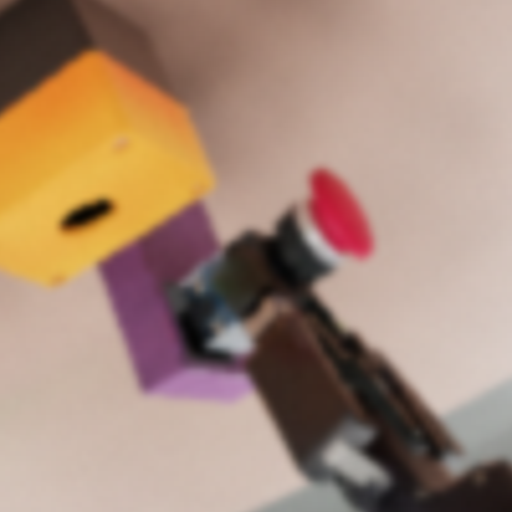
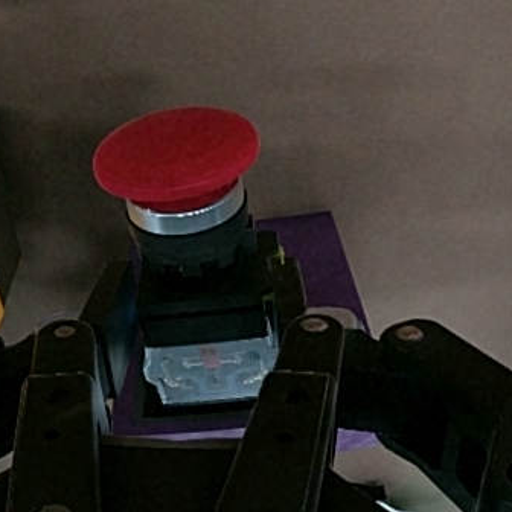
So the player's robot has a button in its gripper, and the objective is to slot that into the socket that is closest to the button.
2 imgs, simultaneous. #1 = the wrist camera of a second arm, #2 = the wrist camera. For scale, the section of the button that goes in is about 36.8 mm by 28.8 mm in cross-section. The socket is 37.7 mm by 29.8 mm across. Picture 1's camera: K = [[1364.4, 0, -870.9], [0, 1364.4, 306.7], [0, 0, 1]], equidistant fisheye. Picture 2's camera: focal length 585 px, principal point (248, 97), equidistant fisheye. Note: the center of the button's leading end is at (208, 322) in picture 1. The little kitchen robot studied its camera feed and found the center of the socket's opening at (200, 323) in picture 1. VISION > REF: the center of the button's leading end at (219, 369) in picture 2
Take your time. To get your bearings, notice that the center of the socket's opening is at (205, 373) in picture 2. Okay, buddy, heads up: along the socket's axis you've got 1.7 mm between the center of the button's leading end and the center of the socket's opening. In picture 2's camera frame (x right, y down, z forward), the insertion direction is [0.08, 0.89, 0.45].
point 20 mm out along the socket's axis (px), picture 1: (237, 299)
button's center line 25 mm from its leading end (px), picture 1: (252, 288)
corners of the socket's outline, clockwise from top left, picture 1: (165, 285), (208, 294), (232, 360), (190, 354)
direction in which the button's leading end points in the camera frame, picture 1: [-0.25, 0.53, 0.81]
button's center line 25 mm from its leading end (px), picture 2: (207, 309)
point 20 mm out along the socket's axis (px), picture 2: (196, 332)
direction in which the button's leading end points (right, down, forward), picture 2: [0.11, 0.92, 0.37]
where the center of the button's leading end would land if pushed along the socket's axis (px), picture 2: (220, 372)
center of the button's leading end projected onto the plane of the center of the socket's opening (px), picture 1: (205, 324)

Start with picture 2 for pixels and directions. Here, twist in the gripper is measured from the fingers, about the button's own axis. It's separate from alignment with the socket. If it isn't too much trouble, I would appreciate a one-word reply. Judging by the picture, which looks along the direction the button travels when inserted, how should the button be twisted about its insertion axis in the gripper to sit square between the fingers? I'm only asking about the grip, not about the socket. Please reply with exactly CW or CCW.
CW

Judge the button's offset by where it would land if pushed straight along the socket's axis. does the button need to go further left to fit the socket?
yes

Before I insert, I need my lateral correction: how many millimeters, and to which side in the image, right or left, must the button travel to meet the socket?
4 mm, left

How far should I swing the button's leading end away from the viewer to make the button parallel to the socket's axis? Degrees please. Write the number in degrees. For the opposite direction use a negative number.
5

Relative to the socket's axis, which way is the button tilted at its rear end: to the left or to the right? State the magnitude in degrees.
1° left
